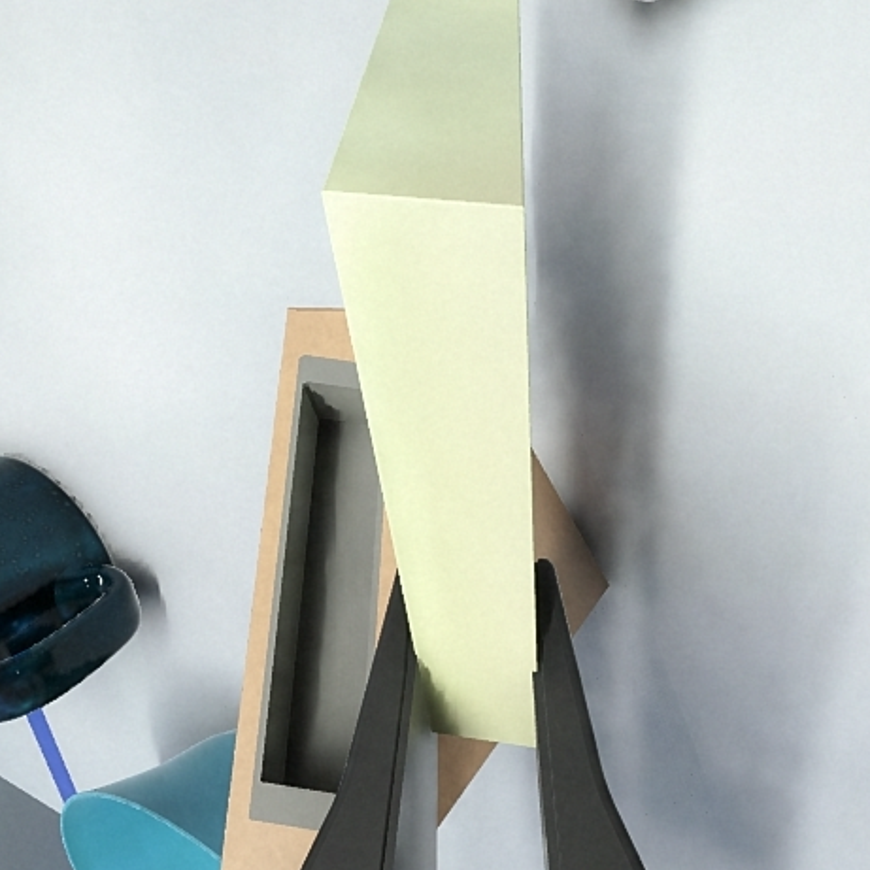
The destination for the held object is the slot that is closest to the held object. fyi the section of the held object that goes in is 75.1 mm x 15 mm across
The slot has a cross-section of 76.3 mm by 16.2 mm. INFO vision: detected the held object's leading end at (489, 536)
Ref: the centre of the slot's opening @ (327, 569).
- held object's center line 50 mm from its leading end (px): (484, 266)
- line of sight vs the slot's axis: 18°
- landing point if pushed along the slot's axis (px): (489, 564)
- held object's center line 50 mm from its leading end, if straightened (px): (489, 398)
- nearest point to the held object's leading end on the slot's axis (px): (309, 541)
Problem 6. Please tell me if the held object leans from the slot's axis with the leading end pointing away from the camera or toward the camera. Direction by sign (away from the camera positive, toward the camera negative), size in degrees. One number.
-23
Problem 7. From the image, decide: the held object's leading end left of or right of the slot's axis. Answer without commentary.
right
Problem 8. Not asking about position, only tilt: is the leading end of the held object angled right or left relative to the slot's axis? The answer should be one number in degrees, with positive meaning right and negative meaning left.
-7
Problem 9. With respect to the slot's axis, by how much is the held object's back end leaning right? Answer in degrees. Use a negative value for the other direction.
+7
